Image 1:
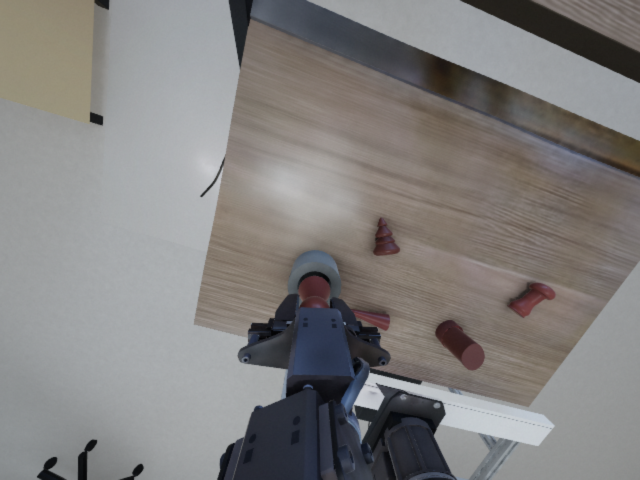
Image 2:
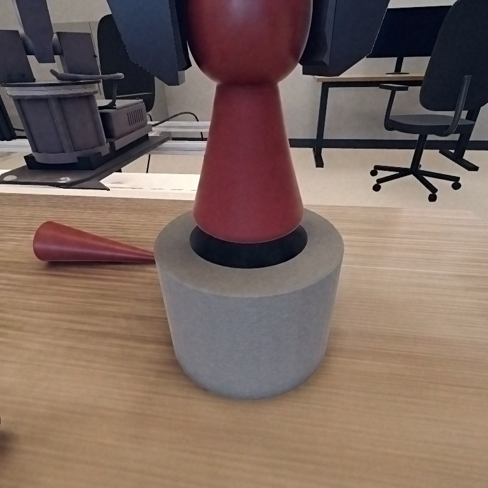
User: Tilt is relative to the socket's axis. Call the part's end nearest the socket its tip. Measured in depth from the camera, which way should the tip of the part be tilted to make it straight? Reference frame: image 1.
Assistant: Toward the camera
